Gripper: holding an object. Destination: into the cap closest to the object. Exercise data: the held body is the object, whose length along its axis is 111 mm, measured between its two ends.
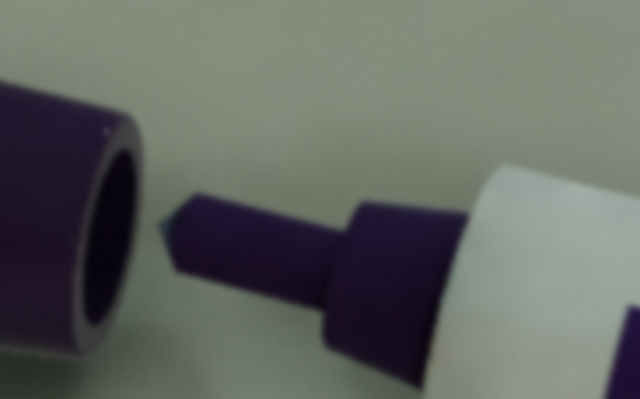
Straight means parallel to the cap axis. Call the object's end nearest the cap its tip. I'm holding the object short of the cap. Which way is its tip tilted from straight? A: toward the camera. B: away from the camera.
B
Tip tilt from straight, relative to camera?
3° away from the camera.
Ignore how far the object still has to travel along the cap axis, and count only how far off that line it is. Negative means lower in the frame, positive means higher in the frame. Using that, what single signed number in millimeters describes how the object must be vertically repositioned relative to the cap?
-1 mm
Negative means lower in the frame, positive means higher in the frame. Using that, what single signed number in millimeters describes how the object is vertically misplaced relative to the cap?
+1 mm
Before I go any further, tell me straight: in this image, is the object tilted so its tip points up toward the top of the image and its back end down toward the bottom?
Yes
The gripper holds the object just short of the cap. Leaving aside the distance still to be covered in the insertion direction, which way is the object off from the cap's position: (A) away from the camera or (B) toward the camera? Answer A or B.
B
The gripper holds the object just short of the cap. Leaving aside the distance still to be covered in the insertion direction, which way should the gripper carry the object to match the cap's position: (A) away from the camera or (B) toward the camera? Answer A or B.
A
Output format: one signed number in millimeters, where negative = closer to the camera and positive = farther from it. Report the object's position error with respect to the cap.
-4
